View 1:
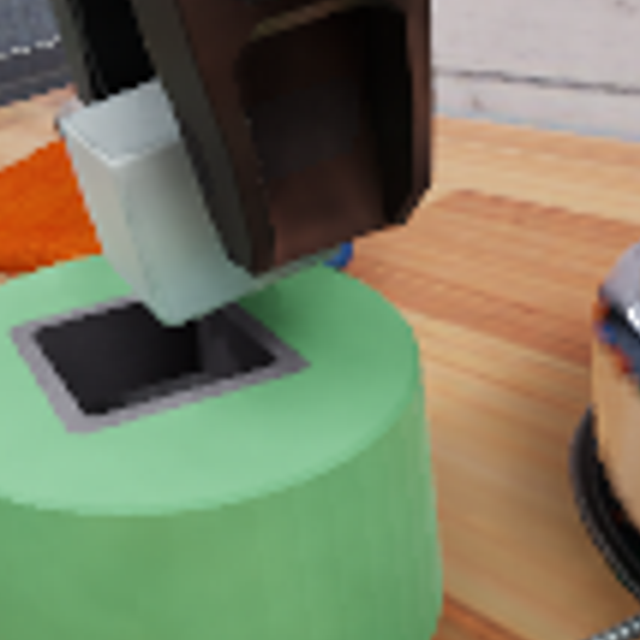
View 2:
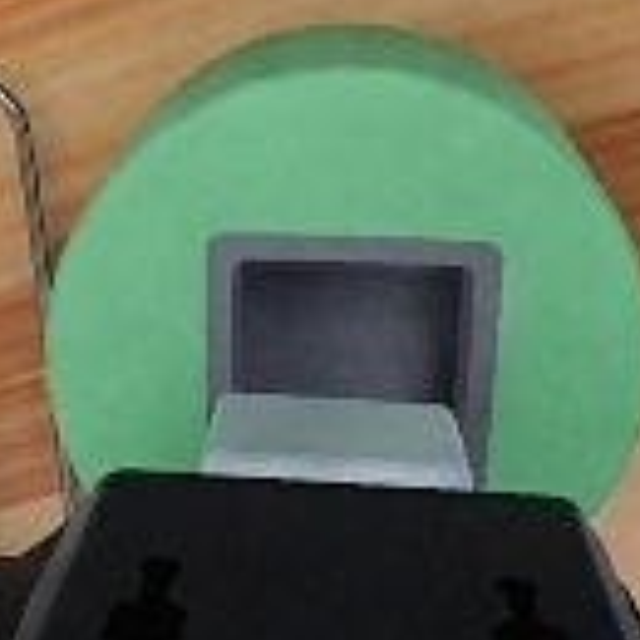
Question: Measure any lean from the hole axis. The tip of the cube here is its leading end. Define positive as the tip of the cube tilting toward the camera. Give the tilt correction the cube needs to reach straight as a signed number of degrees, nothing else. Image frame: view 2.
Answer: 9.9

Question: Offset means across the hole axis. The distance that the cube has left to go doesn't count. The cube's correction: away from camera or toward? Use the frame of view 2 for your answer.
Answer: Toward the camera.

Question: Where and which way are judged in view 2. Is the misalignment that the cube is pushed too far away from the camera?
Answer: Yes

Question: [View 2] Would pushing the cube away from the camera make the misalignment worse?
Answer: Yes

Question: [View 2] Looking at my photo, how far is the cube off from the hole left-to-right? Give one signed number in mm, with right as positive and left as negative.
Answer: -2 mm
